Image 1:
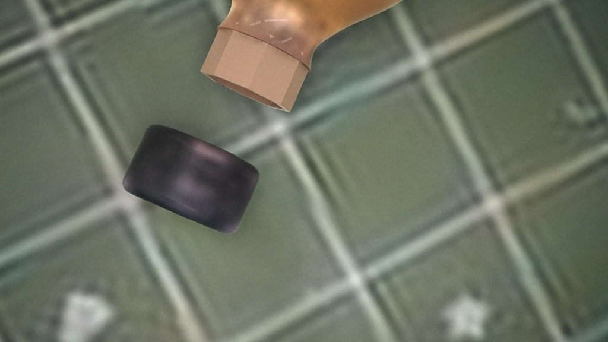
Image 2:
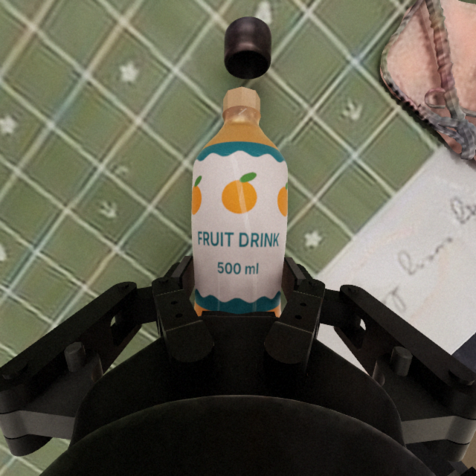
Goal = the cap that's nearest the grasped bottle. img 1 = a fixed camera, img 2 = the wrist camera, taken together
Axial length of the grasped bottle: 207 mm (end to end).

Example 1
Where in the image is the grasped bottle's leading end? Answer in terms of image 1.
(245, 92)
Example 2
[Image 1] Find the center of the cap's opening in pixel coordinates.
(206, 147)
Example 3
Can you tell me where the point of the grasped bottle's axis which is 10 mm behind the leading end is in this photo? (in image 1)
(261, 56)
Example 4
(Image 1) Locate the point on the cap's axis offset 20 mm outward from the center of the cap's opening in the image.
(239, 73)
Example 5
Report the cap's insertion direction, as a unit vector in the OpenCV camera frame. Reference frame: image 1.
[-0.39, 0.91, -0.11]
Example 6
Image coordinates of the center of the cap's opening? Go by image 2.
(247, 66)
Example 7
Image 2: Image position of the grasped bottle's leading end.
(241, 99)
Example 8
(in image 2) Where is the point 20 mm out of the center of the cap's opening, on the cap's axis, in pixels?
(246, 100)
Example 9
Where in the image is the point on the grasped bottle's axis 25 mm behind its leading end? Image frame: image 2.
(240, 136)
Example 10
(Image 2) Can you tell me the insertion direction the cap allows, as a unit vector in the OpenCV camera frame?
[0.02, -0.99, -0.14]
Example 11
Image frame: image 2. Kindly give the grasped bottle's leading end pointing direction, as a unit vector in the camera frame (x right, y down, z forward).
[0.02, -1.00, -0.04]
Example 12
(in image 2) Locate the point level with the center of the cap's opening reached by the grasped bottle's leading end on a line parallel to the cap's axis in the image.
(242, 71)
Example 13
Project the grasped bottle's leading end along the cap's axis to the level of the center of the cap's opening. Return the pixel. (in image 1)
(217, 154)
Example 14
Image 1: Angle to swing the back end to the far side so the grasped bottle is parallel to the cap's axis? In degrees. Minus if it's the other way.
5
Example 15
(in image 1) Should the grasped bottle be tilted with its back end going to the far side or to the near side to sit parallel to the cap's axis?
Far side
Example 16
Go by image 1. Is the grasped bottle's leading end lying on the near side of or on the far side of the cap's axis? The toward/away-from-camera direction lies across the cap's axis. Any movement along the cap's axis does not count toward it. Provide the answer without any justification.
Far side
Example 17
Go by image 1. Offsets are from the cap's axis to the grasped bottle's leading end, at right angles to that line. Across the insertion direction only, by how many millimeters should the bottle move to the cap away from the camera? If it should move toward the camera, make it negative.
-5 mm
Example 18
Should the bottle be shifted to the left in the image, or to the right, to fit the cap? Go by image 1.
It should be shifted to the left.
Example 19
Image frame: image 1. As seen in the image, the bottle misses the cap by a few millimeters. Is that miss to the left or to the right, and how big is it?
To the right, 3 mm
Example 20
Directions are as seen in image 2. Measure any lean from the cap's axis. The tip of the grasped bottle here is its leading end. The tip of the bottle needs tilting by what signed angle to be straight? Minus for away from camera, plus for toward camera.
+5°
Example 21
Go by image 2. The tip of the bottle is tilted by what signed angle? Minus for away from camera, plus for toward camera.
-5°
